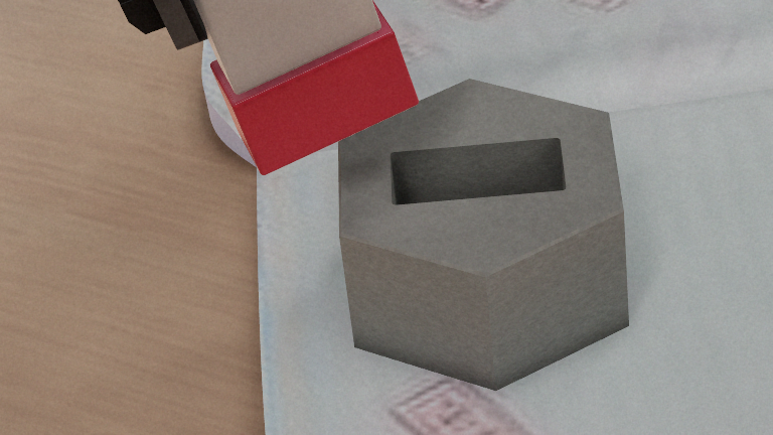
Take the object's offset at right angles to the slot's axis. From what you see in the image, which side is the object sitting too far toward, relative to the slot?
The left
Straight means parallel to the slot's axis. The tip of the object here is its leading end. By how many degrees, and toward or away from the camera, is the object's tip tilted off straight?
2 degrees, away from the camera.
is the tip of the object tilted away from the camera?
yes
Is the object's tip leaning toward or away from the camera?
It's leaning away from the camera.
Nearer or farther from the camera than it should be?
nearer
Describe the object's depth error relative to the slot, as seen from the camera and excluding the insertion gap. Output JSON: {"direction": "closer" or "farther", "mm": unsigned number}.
{"direction": "closer", "mm": 1}
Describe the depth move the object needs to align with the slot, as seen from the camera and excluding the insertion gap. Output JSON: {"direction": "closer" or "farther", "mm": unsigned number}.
{"direction": "farther", "mm": 1}
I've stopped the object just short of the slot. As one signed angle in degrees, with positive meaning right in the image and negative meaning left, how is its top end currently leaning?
-11°
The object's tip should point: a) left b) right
a
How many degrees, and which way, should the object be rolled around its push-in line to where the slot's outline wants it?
18° clockwise.
